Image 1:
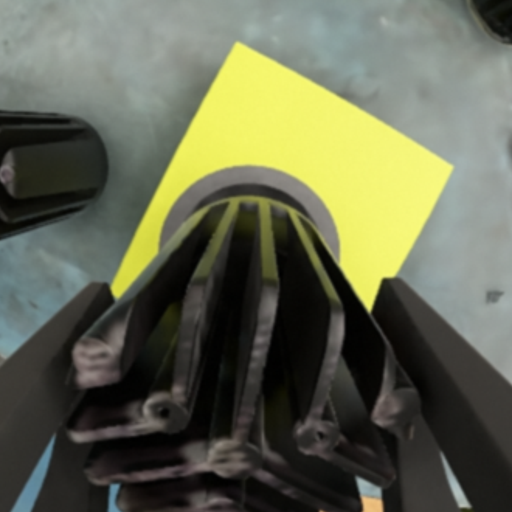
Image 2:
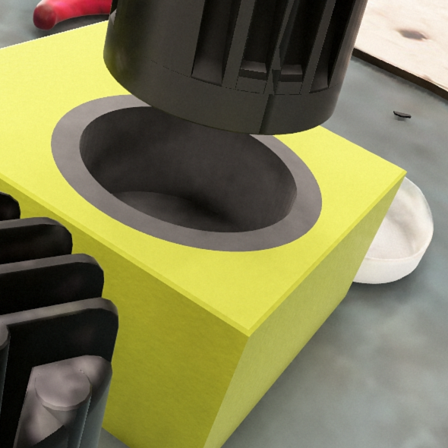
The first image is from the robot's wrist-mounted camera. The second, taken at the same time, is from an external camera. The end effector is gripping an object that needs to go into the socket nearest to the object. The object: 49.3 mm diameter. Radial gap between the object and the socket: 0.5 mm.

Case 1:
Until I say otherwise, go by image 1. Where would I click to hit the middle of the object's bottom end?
(248, 281)
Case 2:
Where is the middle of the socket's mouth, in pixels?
(249, 257)
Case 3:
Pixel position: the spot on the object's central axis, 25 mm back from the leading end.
(245, 312)
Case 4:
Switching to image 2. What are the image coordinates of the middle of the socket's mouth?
(191, 163)
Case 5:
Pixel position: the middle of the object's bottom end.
(221, 74)
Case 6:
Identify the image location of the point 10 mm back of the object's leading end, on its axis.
(232, 29)
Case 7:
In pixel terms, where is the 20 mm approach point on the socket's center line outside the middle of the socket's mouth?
(214, 83)
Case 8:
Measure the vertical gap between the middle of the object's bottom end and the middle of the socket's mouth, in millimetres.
22
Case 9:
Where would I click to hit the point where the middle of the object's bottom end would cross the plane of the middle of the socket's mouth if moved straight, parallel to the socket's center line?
(195, 164)
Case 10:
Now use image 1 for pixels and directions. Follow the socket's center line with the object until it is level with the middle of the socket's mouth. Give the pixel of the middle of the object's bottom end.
(248, 259)
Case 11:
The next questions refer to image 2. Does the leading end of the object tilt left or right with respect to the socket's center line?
Right
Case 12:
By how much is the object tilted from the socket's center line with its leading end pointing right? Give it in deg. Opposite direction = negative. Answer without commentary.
3
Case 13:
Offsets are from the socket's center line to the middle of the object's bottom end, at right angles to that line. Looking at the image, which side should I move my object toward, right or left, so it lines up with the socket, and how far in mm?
Left, 1 mm
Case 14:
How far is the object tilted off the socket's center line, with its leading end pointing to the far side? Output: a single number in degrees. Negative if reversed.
0
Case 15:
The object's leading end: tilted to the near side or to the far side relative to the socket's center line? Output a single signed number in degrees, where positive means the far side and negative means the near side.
0
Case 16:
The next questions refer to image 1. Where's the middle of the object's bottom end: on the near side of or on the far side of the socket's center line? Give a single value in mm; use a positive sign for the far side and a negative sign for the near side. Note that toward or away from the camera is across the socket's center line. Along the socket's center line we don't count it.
1
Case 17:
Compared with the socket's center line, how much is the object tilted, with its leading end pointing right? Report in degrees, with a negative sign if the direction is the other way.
0
